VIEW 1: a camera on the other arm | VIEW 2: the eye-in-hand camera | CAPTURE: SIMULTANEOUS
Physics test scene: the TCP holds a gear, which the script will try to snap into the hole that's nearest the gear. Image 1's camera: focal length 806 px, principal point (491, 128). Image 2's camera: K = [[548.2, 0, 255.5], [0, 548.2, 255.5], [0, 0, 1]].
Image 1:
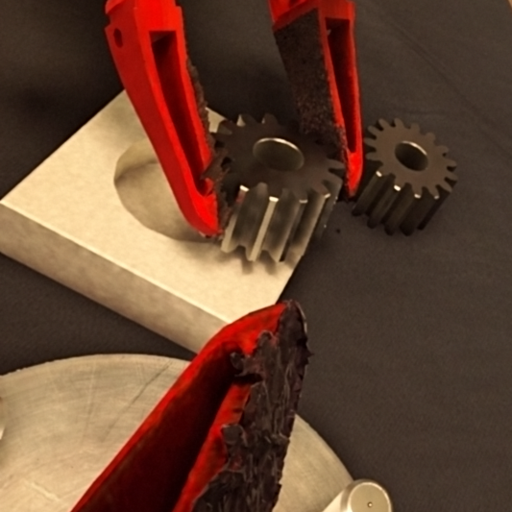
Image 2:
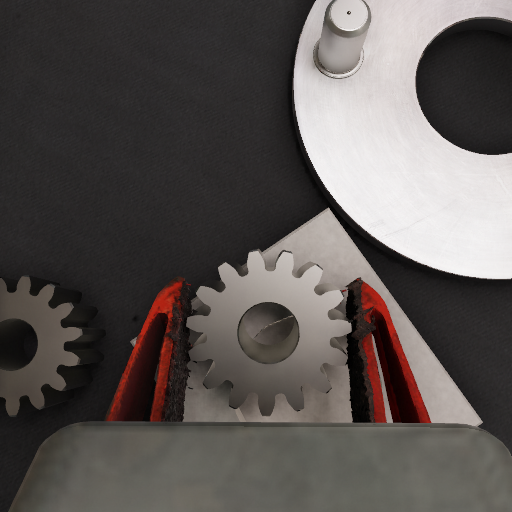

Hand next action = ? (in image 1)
Swing the gear's rear end 6.8° right and 6.7° to the near side, pivoting on its leading end. Move the gear 23.2 mm left and 5.2 mm to the far side. Then guide it straight in.
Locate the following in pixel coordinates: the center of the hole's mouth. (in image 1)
(188, 185)
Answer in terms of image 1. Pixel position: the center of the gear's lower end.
(257, 215)
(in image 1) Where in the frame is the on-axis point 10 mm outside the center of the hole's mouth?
(198, 165)
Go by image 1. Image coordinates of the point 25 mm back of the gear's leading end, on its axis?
(278, 155)
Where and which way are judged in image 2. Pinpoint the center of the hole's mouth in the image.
(307, 389)
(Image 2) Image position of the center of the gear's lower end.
(269, 319)
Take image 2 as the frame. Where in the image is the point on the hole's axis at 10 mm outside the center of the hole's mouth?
(309, 392)
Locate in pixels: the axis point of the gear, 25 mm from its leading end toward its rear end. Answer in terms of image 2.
(268, 332)
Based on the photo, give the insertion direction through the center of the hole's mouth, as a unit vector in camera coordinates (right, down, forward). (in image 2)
[0.02, 0.15, 0.99]
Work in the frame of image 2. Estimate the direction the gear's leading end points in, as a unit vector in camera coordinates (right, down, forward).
[0.03, -0.02, 1.00]
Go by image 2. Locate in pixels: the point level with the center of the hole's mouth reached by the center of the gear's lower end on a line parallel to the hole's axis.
(268, 320)
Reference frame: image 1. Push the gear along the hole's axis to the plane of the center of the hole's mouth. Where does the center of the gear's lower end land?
(251, 226)
